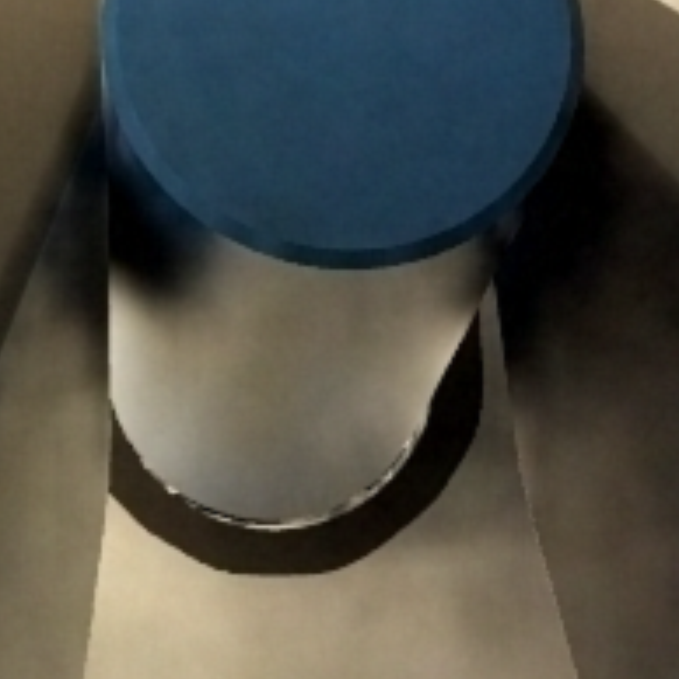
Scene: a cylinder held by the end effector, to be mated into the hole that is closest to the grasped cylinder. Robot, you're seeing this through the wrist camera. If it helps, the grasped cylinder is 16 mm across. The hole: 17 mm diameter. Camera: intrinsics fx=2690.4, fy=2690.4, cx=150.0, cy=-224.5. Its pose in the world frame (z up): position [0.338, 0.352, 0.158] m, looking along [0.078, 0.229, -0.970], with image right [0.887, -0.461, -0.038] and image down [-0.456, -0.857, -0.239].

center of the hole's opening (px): [271, 359]
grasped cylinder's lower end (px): [267, 356]
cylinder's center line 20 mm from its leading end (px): [291, 252]
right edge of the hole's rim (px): [438, 358]
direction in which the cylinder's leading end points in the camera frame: [-0.01, 0.42, 0.91]
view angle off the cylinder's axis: 13 degrees
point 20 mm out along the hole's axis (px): [274, 346]

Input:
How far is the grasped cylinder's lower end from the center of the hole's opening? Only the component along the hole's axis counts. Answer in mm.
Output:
Can't tell exactly when looking along the axis: roughly 0 to 11 mm. A look from the side would settle it.

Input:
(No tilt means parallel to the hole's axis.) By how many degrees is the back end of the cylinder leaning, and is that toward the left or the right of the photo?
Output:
3°, toward the right.

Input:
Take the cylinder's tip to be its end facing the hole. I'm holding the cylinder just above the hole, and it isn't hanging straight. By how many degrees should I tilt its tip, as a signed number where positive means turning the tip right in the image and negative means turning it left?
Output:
3°

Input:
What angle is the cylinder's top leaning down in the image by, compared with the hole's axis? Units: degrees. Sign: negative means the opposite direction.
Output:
-11

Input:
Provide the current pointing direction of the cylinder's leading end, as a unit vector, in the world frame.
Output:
[-0.13, -0.14, -0.98]

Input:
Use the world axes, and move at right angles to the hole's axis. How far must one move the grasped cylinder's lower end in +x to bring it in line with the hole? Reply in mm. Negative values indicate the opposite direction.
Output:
0.3

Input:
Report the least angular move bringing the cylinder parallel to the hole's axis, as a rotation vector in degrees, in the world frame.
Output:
[8, -8, 0]
